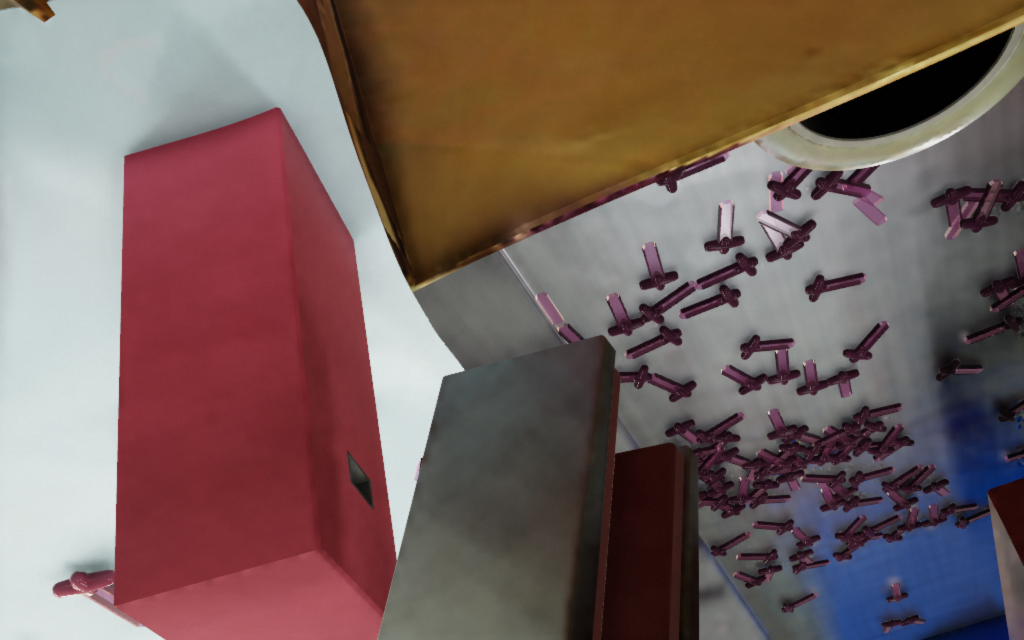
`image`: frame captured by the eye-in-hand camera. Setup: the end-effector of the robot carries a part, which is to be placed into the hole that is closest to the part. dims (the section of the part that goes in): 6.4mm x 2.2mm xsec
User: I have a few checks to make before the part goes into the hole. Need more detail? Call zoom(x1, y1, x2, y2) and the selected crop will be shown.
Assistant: zoom(320, 430, 450, 560)
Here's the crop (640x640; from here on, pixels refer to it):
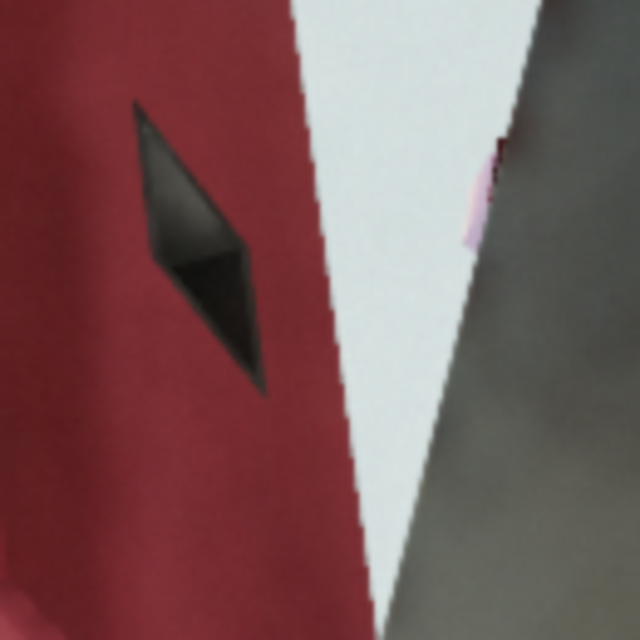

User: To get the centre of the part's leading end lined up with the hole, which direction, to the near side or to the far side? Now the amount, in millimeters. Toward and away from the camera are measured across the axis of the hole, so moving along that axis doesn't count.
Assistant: 0.0 mm

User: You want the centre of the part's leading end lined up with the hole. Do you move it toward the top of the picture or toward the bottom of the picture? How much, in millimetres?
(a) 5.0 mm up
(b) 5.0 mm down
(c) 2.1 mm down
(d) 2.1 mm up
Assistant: d

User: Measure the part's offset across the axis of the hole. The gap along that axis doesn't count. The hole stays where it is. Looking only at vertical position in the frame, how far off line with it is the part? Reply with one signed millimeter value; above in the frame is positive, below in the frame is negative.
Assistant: -2.1 mm

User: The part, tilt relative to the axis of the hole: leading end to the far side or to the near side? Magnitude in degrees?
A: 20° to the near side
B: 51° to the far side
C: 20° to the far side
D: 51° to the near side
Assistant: C

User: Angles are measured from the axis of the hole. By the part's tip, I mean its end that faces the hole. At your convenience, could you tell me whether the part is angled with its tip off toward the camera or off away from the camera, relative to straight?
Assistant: Away

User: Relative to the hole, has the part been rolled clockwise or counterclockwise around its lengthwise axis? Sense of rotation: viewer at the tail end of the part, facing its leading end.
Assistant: clockwise

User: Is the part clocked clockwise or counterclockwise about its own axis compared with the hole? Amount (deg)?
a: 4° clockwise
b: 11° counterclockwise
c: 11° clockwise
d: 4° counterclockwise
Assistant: c
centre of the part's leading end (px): x=495, y=242
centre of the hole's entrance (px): x=201, y=251
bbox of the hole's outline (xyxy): [145, 124, 256, 375]
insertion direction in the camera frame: [-0.96, 0.28, 0.08]
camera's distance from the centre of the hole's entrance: 16.8 cm
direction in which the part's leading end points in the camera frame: [-0.86, 0.28, 0.42]
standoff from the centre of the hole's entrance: 8.7 mm
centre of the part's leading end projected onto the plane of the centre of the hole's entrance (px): x=219, y=320
